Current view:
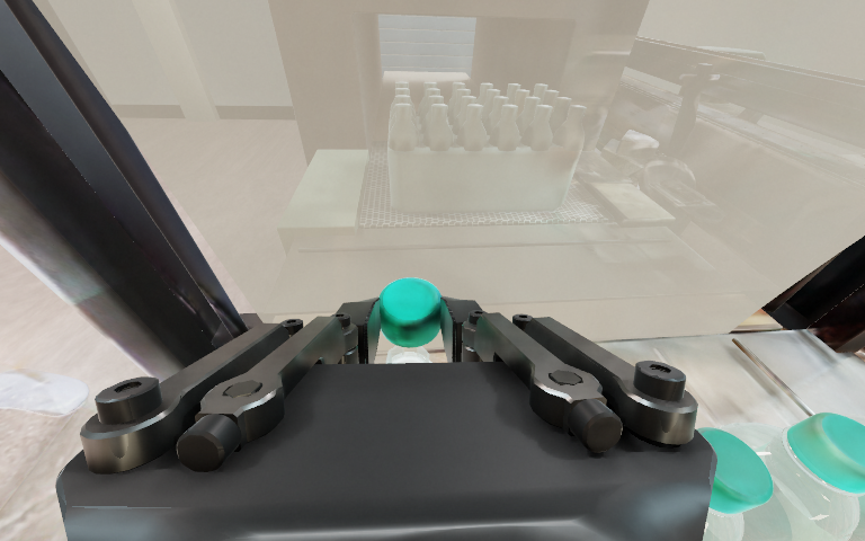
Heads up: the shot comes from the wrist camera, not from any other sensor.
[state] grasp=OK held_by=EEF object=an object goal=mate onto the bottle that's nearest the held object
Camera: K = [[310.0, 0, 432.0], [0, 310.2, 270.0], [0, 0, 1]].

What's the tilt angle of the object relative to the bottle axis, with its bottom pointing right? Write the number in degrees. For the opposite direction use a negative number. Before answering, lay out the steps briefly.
Bottom at (410, 321)
10 mm back along its center line: (410, 308)
If it were straight, that would be at (410, 308)
The difference has a component of 0.2 px right
At about 2.09 px/mm, that's 0.2 / 2.09 = 0.1 mm
Its rear end leans asin(0.1 / 10) = 1° that way, so its bottom points left
Answer: -1
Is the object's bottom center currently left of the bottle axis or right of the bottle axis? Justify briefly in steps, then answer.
Bottom at (410, 321), bottle at (407, 359)
Gap along the axis ≈ 29.4 mm
Pushed straight on, it lands at (411, 355)
Its miss has a component of 3.9 px right
Scale that way ≈ 1.79 px/mm
Offset = 3.9 / 1.79 = 2.2 mm
Answer: right
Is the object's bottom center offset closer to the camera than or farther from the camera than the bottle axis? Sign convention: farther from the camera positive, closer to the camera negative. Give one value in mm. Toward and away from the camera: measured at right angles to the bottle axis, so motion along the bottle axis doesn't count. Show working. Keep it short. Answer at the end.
Bottom at (410, 321), bottle at (407, 359)
Gap along the axis ≈ 29.4 mm
Pushed straight on, it lands at (411, 355)
Its miss has a component of 4.2 px farther from the camera
Scale that way ≈ 1.55 px/mm
Offset = 4.2 / 1.55 = 2.7 mm
Answer: 2.7
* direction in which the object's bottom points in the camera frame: [-0.04, 0.73, 0.68]
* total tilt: 2°
